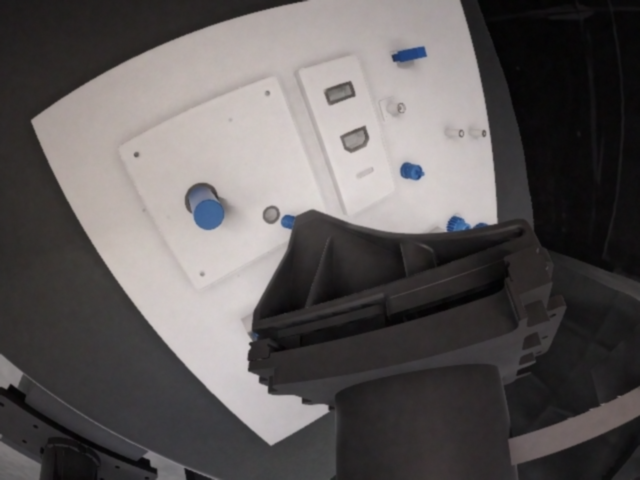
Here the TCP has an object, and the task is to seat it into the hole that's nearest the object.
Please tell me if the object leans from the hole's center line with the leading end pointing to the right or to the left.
left
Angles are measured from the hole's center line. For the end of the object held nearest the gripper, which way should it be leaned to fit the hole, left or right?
left
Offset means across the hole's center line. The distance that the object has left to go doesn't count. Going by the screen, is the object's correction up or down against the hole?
The correction is down on the screen.
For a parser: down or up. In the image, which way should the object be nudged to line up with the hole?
down
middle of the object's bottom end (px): (286, 221)
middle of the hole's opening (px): (271, 214)
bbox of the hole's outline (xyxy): [265, 208, 277, 221]
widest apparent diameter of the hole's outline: 13 px
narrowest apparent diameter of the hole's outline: 12 px
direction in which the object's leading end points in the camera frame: [-0.69, -0.20, 0.70]
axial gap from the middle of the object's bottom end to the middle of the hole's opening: 23.7 mm
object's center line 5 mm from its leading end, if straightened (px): (288, 223)
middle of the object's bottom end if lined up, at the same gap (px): (283, 224)
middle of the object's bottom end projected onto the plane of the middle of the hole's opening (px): (274, 212)
